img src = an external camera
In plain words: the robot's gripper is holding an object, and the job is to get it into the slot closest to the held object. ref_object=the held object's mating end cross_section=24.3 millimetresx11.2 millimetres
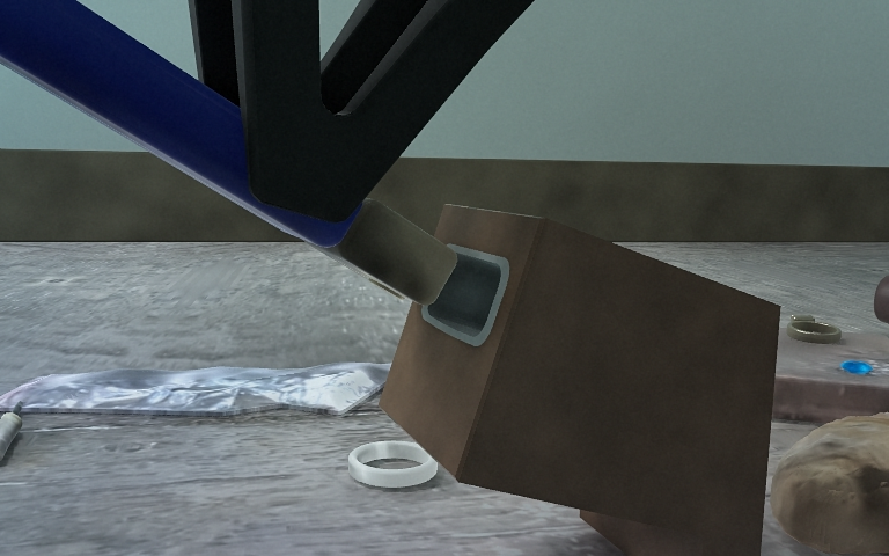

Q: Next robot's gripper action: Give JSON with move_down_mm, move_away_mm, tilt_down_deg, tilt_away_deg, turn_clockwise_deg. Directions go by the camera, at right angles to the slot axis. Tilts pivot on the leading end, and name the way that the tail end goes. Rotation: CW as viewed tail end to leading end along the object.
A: {"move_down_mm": 0.6, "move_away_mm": -8.5, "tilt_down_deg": 12, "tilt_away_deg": 6, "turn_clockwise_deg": 1}
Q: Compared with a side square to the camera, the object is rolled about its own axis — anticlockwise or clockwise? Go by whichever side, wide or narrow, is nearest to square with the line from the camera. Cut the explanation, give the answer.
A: anticlockwise
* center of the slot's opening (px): (461, 291)
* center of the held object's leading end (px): (419, 274)
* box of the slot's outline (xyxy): [428, 251, 499, 336]
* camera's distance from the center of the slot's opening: 14.2 cm
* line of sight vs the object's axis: 64 degrees
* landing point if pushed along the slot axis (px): (443, 282)
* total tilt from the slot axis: 14 degrees
